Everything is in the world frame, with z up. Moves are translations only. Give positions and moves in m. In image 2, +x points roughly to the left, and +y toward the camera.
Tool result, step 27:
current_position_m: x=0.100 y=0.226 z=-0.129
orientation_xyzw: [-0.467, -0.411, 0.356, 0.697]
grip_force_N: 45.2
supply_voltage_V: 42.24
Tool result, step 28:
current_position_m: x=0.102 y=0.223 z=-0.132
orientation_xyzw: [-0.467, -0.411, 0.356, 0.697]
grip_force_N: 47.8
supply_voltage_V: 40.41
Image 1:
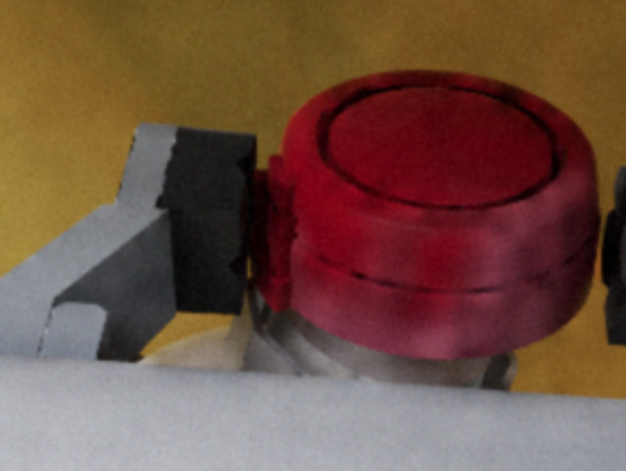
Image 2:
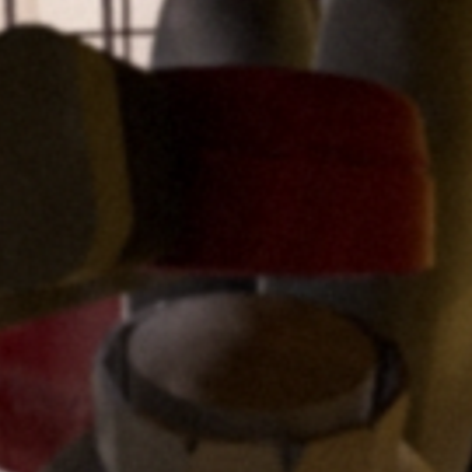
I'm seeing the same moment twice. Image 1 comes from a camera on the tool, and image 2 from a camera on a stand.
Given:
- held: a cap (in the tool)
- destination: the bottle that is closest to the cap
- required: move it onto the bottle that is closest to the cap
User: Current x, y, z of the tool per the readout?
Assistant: x=0.102 y=0.223 z=-0.132
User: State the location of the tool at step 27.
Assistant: x=0.100 y=0.226 z=-0.129
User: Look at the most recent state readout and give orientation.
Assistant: [-0.467, -0.411, 0.356, 0.697]
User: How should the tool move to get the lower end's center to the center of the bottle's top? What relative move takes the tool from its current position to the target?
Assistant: x=-0.002 y=0.000 z=-0.011
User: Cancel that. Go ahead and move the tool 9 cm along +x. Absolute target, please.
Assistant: x=0.192 y=0.223 z=-0.132
